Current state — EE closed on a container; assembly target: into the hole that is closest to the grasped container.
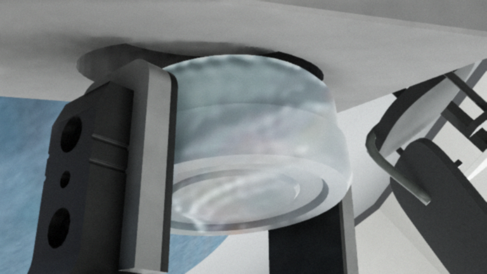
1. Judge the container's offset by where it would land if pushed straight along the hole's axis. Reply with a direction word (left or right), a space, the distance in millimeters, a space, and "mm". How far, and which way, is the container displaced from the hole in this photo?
right 5.8 mm

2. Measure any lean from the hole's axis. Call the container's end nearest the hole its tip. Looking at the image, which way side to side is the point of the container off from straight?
Left

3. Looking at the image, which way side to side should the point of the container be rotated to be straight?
Right

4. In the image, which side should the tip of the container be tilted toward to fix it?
Right

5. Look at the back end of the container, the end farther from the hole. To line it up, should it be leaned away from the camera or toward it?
Away

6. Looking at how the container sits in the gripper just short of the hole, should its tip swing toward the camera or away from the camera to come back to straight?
Its tip should swing 19° toward the camera.

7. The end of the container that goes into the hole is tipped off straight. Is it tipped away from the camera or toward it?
away
